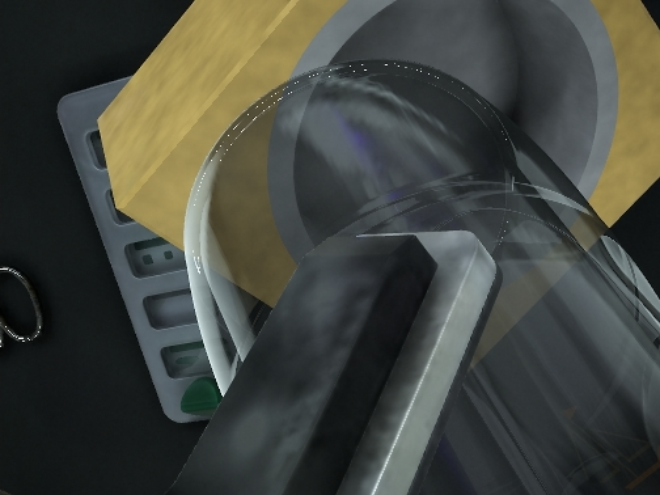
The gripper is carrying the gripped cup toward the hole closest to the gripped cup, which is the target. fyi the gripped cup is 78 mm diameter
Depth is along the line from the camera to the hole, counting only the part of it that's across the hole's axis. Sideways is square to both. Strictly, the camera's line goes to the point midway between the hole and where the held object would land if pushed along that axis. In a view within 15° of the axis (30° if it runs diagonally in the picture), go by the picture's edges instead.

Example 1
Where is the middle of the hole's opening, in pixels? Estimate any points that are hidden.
(454,153)
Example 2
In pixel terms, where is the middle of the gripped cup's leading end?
(358,227)
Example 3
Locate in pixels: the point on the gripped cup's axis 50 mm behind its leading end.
(441,367)
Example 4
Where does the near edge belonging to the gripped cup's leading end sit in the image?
(233,118)
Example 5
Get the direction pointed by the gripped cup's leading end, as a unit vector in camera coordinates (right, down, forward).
[-0.26, -0.51, 0.82]
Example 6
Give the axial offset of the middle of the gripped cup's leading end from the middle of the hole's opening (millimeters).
7.9 mm
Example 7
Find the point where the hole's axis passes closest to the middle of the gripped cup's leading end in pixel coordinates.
(470,165)
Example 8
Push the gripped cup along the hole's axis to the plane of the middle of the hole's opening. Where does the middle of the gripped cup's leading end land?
(346,212)
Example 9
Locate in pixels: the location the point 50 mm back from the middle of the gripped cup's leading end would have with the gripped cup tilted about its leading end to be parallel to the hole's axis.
(463,355)
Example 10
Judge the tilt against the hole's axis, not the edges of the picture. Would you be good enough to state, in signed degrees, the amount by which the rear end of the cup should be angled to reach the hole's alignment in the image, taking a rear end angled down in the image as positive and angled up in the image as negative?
-5°
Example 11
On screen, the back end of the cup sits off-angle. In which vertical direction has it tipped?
Down
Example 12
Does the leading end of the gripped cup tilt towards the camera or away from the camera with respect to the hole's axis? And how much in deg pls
away, 2°
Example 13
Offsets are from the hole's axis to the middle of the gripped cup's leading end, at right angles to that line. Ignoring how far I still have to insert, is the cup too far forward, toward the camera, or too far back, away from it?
It's too far forward.
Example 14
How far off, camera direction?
10.7 mm too close to the camera.
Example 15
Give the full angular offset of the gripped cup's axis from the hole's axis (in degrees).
5°
